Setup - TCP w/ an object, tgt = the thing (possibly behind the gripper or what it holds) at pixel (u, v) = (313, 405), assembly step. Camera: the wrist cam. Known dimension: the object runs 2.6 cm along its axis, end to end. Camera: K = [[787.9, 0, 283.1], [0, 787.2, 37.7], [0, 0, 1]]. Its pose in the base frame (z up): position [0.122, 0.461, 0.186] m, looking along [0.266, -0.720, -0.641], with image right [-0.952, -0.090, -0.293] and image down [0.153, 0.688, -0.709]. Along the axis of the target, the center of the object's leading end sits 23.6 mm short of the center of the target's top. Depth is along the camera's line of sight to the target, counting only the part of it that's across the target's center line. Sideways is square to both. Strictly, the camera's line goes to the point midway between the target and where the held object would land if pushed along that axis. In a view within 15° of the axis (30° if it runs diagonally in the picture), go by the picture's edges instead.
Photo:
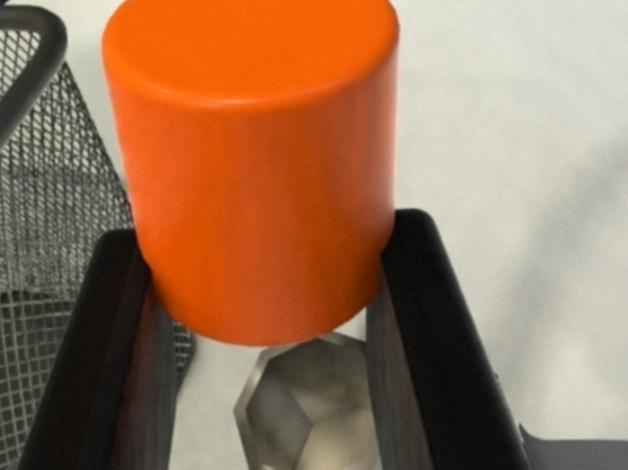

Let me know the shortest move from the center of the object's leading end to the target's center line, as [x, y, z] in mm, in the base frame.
[1.6, 5.7, 0.0]
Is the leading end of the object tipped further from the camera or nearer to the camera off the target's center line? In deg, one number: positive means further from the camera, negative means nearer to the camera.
-4
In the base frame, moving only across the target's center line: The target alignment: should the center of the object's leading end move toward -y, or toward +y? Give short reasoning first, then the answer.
Move to the right ≈ -4.5 mm, along [-0.83, -0.56, 0.00]
Move further from the camera ≈ -3.8 mm, along [0.56, -0.83, 0.00]
y: -4.5 × -0.56 + -3.8 × -0.83 = 5.7 mm
Answer: +y
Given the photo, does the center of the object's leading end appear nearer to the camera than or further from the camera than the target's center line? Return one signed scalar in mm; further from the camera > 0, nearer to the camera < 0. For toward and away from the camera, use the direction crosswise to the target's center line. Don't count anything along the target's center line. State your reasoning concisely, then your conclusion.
Leading end at (268, 248), target at (313, 405)
Gap along the axis ≈ 23.6 mm
Pushed straight on, it lands at (329, 355)
Its miss has a component of 31.5 px further from the camera
Scale that way ≈ 8.18 px/mm
Offset = 31.5 / 8.18 = 3.9 mm
Answer: +3.9
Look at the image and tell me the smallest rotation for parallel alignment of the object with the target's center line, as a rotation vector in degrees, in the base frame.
[-13, 13, 0]
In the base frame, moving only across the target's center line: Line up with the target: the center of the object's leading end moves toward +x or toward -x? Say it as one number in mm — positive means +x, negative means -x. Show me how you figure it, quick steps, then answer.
Move to the right ≈ -4.5 mm, along [-0.83, -0.56, 0.00]
Move further from the camera ≈ -3.8 mm, along [0.56, -0.83, 0.00]
x: -4.5 × -0.83 + -3.8 × 0.56 = 1.6 mm
Answer: +1.6
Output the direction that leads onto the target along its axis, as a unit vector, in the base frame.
[0.00, 0.00, -1.00]
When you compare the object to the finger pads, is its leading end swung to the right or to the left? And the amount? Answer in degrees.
right, 1°
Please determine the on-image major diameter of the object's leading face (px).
248 px
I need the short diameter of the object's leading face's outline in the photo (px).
183 px
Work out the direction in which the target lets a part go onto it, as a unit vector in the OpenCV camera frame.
[0.29, 0.71, 0.64]
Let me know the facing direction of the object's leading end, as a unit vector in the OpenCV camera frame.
[0.05, 0.86, 0.51]
